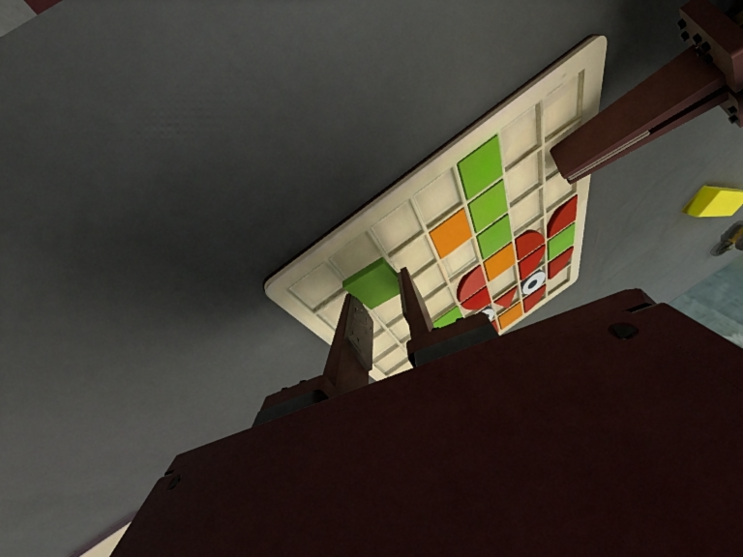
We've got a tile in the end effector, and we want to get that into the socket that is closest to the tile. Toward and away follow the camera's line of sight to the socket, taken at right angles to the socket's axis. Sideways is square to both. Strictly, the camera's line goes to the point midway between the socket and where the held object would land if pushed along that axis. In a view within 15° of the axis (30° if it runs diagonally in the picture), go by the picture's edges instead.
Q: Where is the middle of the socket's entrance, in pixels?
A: (358, 259)

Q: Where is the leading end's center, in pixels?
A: (375, 282)

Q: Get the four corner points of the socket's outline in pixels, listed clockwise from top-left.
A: (327, 258), (367, 230), (386, 260), (351, 285)

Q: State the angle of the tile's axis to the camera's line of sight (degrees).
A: 47 deg

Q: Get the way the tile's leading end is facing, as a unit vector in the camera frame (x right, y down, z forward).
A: [-0.14, -0.70, 0.70]

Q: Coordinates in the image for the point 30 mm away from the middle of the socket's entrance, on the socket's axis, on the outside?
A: (379, 290)

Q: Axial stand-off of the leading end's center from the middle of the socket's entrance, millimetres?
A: 19.3 mm

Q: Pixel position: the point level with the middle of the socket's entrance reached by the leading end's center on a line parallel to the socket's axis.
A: (362, 263)

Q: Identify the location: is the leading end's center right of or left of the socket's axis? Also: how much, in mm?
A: right, 0.4 mm

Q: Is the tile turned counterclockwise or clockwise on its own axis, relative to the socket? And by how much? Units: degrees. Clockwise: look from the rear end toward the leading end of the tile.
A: counterclockwise, 9 deg

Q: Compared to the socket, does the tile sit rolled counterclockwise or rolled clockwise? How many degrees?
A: counterclockwise, 9 deg

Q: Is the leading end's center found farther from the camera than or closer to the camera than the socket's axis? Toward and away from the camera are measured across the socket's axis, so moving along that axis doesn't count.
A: farther

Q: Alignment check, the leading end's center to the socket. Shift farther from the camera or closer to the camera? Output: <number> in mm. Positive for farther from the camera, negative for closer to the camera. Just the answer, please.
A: -4.3

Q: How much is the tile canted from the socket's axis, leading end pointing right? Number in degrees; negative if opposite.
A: 16

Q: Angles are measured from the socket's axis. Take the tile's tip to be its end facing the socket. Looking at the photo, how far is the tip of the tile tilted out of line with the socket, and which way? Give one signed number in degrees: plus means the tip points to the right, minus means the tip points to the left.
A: 16°
